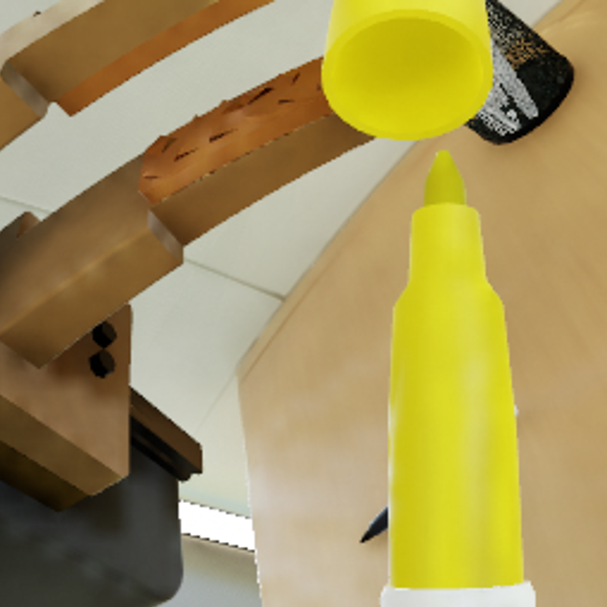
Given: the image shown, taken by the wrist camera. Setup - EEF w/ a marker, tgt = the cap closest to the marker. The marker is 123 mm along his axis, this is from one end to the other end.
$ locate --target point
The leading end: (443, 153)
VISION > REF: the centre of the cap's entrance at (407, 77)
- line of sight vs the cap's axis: 28°
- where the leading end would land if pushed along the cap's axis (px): (442, 131)
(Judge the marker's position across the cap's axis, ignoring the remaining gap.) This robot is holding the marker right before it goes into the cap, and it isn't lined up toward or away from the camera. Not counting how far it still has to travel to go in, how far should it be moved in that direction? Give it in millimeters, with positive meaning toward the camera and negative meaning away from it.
+5.7 mm
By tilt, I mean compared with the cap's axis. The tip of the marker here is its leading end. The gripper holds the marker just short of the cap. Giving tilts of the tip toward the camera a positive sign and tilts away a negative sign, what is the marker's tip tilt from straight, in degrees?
+29°
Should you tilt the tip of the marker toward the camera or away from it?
away
